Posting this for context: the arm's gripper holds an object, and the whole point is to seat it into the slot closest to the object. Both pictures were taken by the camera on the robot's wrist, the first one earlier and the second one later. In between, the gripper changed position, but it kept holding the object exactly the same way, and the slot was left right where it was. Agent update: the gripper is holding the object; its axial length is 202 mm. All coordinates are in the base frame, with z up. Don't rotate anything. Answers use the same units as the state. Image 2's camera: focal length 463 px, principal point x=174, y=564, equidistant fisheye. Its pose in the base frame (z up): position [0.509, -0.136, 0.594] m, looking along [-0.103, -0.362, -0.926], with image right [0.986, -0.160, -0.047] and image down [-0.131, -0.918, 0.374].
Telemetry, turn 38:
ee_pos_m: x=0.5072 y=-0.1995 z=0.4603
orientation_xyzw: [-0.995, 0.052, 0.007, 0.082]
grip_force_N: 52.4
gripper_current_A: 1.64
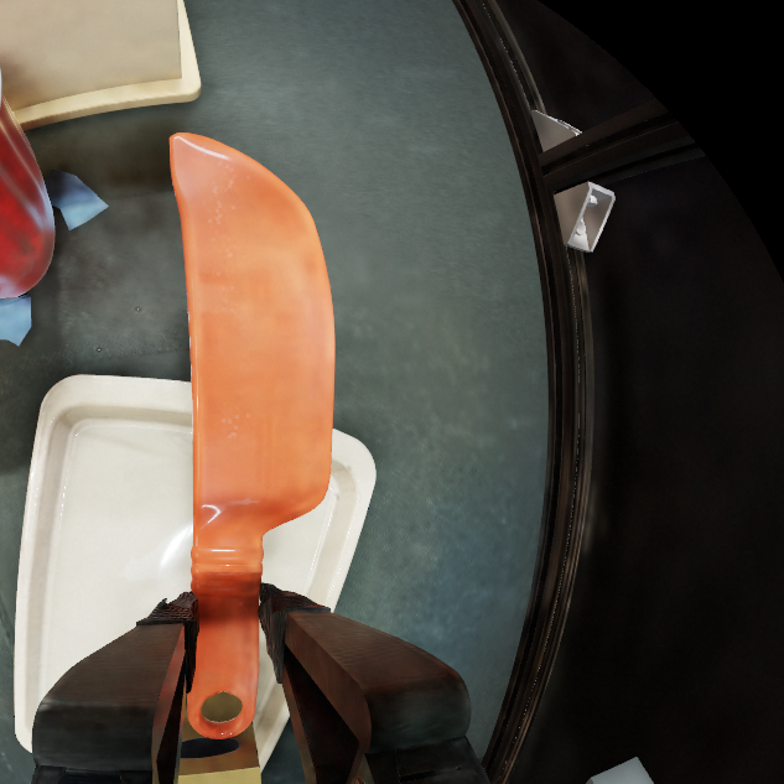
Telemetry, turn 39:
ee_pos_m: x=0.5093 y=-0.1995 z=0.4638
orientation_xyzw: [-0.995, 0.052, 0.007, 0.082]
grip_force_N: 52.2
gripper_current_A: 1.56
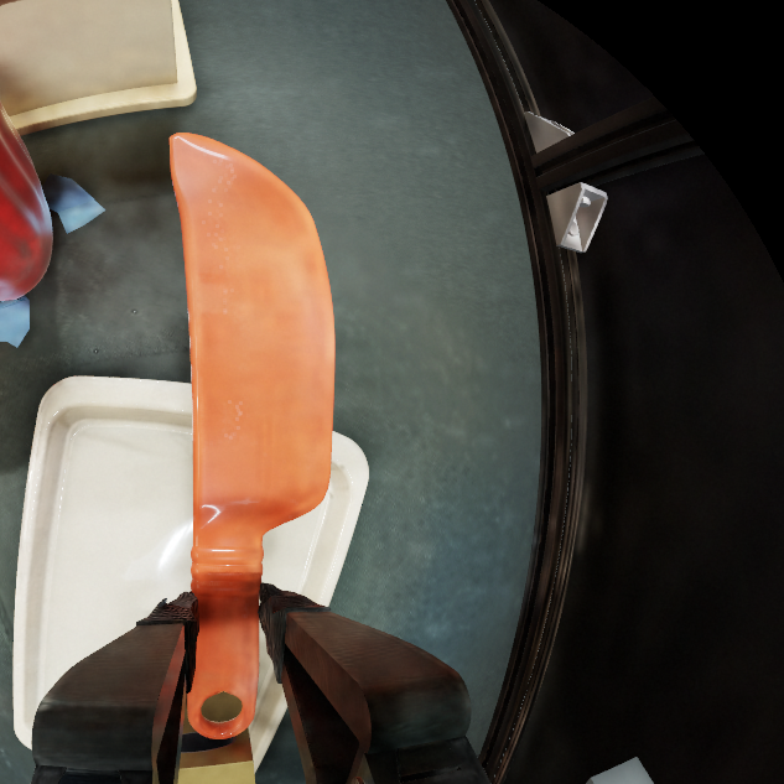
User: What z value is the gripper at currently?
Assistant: 0.4638

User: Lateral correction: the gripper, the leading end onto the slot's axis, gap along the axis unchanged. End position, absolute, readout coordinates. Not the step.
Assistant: x=0.5007 y=-0.1995 z=0.4656

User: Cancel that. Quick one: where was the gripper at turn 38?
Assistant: x=0.5072 y=-0.1995 z=0.4603

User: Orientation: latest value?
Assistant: [-0.995, 0.052, 0.007, 0.082]
